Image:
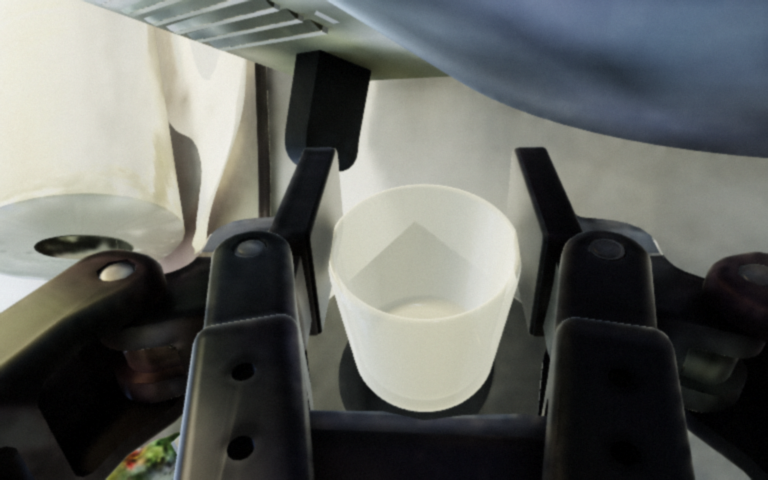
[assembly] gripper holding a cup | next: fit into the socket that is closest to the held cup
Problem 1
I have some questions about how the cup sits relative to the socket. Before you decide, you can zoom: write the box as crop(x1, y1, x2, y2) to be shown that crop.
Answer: crop(310, 160, 630, 480)
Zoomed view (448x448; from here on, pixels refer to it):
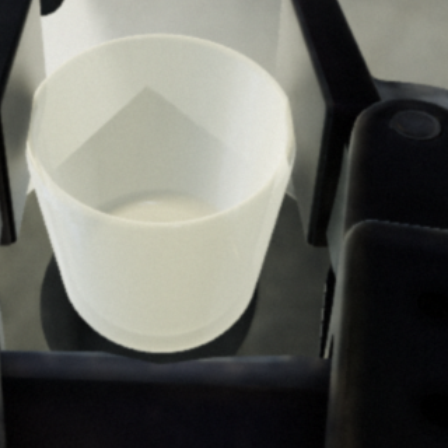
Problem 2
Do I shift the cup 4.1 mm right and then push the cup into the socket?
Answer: Not yet. That move goes the wrong way. Tilt the cup's back end 14.3° left and 9.9° down in the image, pivoting on its leading end. Shift the cup 4.1 mm left. Then guide it straight in.
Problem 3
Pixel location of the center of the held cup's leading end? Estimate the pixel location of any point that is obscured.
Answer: x=158, y=271
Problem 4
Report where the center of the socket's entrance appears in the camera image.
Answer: x=144, y=288
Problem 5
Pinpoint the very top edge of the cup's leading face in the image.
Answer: x=155, y=198
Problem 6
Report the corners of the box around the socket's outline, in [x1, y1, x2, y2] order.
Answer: [40, 190, 257, 403]
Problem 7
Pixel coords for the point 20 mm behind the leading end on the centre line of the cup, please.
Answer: x=158, y=200
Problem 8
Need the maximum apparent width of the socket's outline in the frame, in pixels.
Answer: 225
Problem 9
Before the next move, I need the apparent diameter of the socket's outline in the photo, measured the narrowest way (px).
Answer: 205
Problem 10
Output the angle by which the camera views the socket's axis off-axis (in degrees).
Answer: 26.6
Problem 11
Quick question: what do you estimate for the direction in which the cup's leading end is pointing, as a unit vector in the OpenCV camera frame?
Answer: [0.05, 0.71, 0.71]
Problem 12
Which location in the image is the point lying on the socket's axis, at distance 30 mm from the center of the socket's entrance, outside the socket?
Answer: x=95, y=215
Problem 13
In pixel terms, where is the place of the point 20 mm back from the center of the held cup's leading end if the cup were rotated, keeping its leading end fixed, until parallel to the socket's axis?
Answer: x=128, y=221
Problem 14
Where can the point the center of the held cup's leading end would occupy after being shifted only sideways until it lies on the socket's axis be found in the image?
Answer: x=136, y=276
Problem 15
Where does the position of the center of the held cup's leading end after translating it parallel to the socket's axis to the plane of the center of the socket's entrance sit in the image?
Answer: x=166, y=283
